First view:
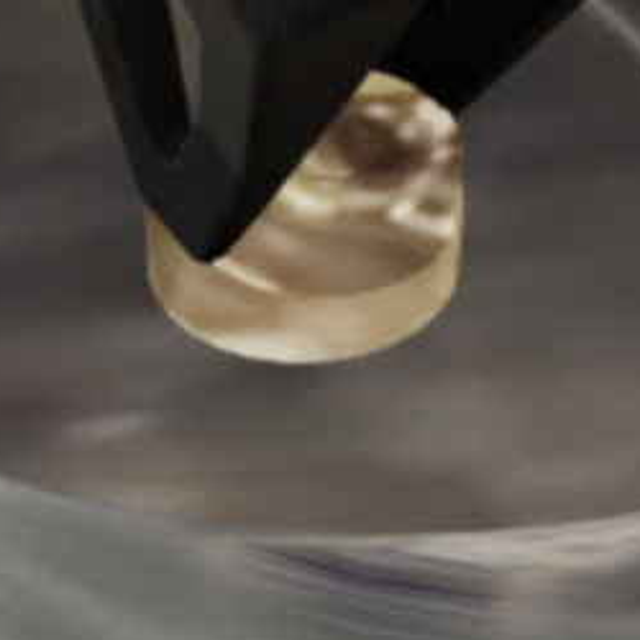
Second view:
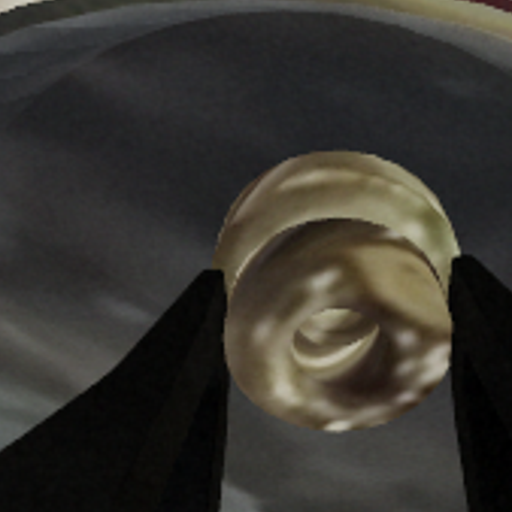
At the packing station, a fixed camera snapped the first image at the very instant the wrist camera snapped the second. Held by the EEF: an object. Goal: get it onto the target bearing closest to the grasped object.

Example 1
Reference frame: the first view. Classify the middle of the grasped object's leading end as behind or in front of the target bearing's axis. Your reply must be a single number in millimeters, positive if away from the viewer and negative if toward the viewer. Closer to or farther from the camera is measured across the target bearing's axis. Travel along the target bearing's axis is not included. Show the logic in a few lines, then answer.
The first view: leading end at (320, 210), target bearing at (302, 198)
The second view: leading end at (337, 311), target bearing at (337, 290)
Let g be the gap along the axis, d the offset away from the first view's camera, and s the offset to the right in the first view
s ≈ 2.2 mm
In the first view it looks -1.4 mm out along the axis: 0.8 g + 0.6 d = -1.4
In the second view it looks 3.4 mm out along the axis: 0.52 g - 0.68 d + 0.52 s = 3.4
Solving: g = 0.5 mm, d = -3.0 mm
Final answer: -3.0

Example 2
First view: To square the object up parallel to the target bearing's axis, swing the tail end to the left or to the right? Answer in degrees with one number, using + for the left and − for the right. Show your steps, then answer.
Leading end at (320, 210)
10 mm back along its center line: (322, 144)
If it were straight, that would be at (320, 144)
The difference has a component of 1.2 px to the right
At about 8.24 px/mm, that's 1.2 / 8.24 = 0.1 mm
Its tail end leans asin(0.1 / 10) = 1° that way, so its leading end points to the left
Final answer: 1
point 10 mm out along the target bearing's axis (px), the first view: (303, 133)
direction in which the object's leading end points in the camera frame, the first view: [0.06, 0.71, 0.70]
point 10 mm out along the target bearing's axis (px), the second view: (338, 325)
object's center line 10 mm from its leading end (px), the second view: (338, 348)
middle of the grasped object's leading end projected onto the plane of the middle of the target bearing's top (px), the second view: (337, 310)
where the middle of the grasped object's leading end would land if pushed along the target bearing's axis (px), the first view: (320, 212)
